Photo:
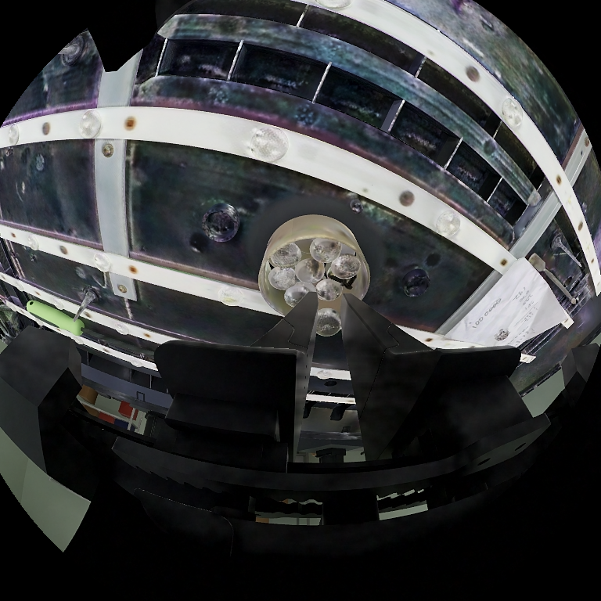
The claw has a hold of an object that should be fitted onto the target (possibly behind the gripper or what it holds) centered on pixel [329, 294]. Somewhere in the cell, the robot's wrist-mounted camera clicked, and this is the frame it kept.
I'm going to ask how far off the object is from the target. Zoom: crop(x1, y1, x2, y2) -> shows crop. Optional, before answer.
crop(270, 260, 370, 360)
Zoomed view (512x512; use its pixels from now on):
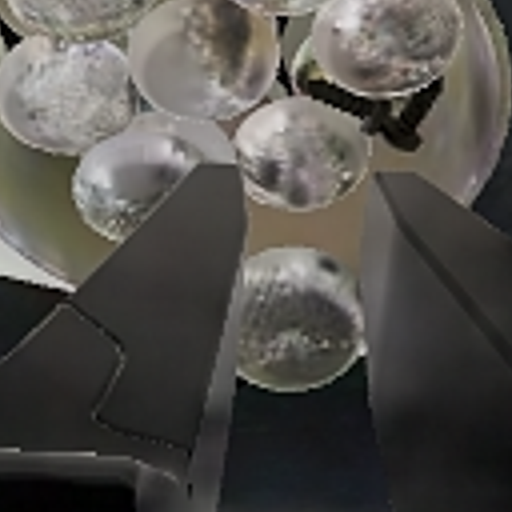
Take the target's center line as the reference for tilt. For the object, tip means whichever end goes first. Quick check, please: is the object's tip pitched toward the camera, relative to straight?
No
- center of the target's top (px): (303, 176)
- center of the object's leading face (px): (290, 315)
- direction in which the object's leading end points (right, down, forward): [0.04, -0.42, 0.91]
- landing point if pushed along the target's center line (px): (276, 180)
